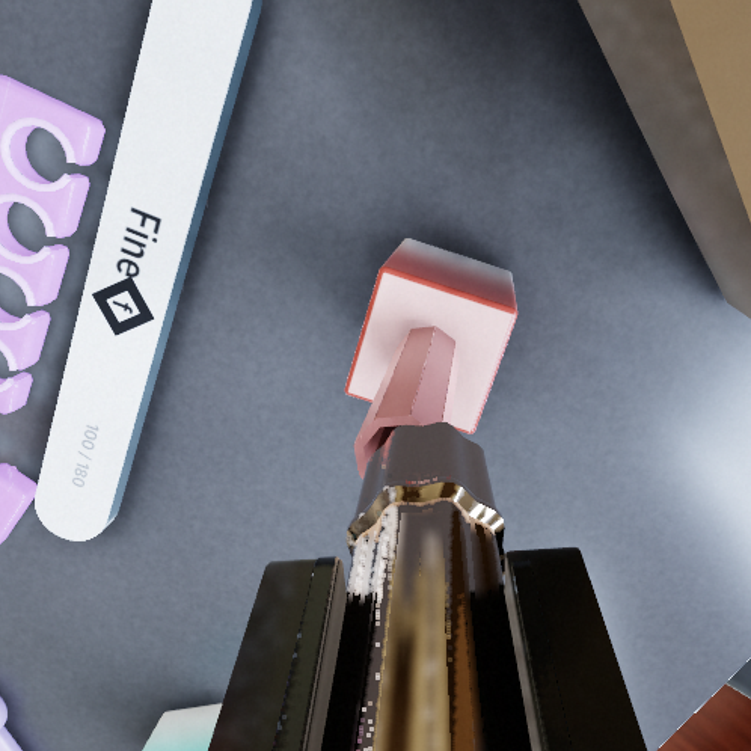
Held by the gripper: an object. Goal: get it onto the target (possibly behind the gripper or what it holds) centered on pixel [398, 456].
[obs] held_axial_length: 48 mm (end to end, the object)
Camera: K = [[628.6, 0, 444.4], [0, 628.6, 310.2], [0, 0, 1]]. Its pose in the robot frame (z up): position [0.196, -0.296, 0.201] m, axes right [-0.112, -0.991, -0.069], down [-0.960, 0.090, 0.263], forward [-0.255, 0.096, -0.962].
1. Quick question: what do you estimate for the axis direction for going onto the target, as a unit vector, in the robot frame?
[0.00, 0.00, -1.00]
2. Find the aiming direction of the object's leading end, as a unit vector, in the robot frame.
[0.04, 0.09, -1.00]
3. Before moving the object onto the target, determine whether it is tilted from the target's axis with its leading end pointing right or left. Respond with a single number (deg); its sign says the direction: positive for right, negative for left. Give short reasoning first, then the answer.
Leading end at (427, 475)
30 mm back along its center line: (426, 653)
If it were straight, that would be at (396, 646)
The difference has a component of 31.5 px right
At about 10.99 px/mm, that's 31.5 / 10.99 = 2.9 mm
Its back end leans asin(2.9 / 30) = 6° that way, so its leading end points left
=> -6
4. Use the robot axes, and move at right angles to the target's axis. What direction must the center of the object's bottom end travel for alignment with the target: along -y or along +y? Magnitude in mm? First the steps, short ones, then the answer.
Move right ≈ -4.6 mm, along [-0.33, -0.94, 0.00]
Move to the far side ≈ 0.7 mm, along [-0.94, 0.33, 0.00]
y: -4.6 × -0.94 + 0.7 × 0.33 = 4.6 mm
=> 4.6 mm +y
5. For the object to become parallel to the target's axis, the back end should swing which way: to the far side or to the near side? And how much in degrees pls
0°
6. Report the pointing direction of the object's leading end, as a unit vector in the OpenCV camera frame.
[-0.02, -0.29, 0.96]
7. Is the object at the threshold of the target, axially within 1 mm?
no
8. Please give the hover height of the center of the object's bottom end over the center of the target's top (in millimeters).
4.5
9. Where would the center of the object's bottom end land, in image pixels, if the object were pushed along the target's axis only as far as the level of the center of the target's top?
(430, 459)
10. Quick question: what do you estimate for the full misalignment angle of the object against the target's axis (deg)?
5
